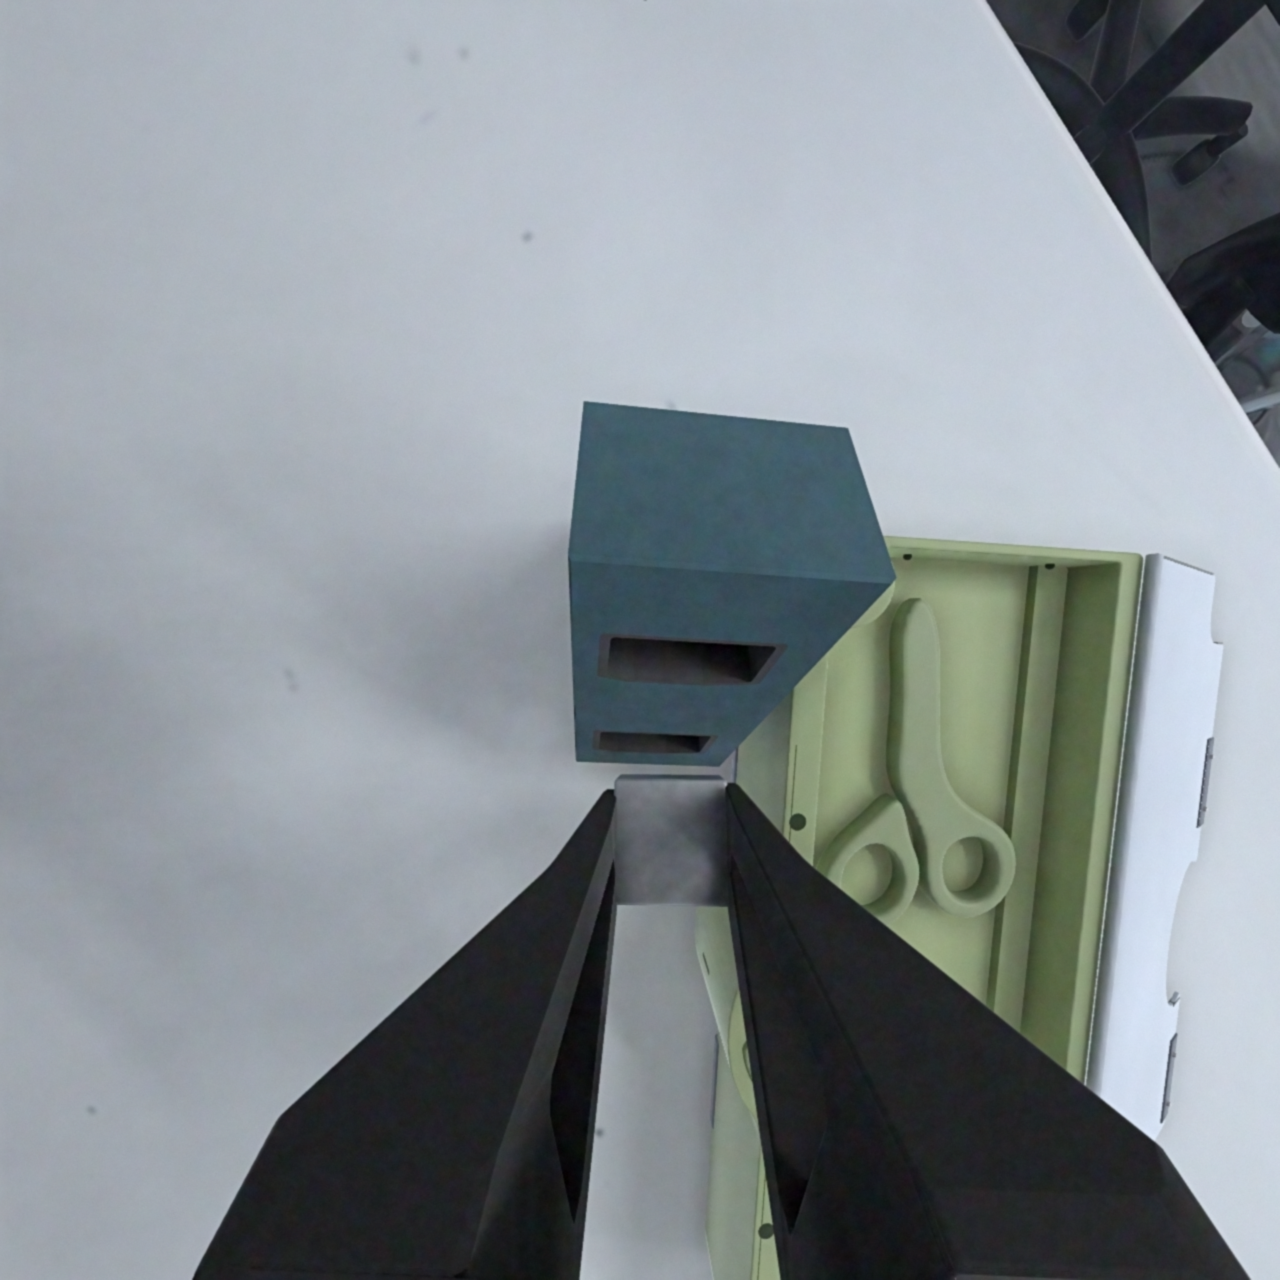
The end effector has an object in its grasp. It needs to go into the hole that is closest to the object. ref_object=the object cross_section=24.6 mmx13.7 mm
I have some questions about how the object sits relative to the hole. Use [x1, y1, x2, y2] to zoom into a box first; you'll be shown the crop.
[470, 690, 760, 980]
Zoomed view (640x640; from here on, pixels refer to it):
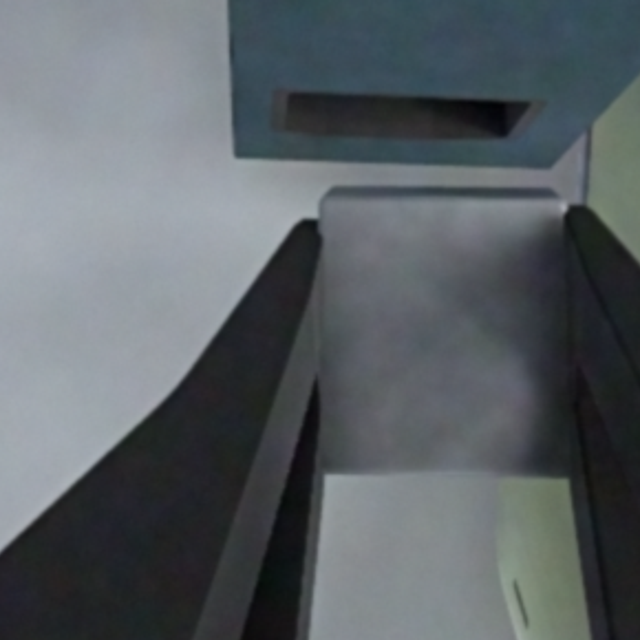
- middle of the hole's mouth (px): (402, 118)
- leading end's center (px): (441, 191)
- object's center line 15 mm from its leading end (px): (443, 343)
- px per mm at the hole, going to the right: 9.2
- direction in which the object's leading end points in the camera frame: [0.00, -0.98, 0.18]
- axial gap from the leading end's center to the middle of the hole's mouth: 8.0 mm
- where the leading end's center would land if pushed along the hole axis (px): (439, 116)
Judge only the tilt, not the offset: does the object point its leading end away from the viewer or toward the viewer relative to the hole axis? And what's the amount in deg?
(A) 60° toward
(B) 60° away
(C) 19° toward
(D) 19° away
C
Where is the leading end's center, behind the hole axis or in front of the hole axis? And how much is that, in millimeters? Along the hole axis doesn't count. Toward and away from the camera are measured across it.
0.6 mm in front
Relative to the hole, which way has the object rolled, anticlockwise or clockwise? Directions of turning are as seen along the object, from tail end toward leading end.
anticlockwise
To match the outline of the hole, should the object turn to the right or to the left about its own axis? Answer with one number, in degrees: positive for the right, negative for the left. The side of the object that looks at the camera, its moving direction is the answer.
9
